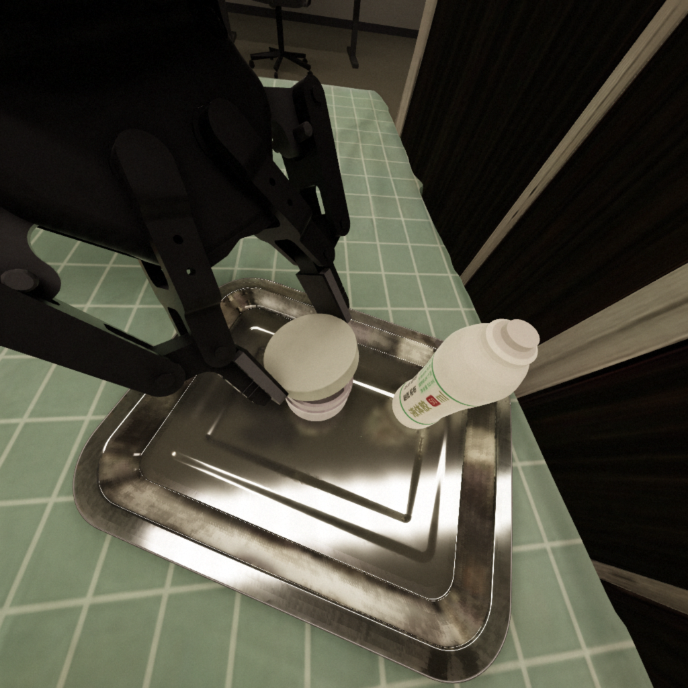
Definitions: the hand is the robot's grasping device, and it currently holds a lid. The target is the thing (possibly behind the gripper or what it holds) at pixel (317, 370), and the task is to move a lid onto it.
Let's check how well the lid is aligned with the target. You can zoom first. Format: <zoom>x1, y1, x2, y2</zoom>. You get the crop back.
<zoom>210, 260, 390, 440</zoom>
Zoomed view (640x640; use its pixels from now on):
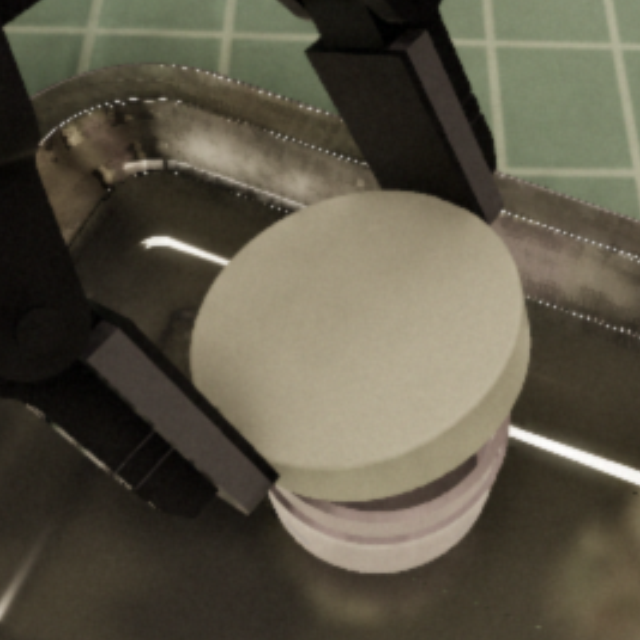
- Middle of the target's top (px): x=381, y=391
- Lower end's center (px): x=371, y=352
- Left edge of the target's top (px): x=246, y=394
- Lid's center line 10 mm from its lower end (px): x=355, y=317
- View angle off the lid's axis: 37°
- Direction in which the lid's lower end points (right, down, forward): [0.15, 0.59, 0.79]
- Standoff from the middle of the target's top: 0.87 cm
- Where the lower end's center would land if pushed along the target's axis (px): x=372, y=372
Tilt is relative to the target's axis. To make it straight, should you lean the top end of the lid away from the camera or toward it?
toward
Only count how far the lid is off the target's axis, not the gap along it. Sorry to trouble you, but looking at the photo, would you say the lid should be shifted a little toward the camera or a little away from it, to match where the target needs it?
toward
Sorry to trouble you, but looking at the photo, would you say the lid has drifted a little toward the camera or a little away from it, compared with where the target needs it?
away
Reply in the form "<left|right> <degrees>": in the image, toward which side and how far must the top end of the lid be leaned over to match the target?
right 14
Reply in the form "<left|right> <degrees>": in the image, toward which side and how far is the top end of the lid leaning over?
left 14
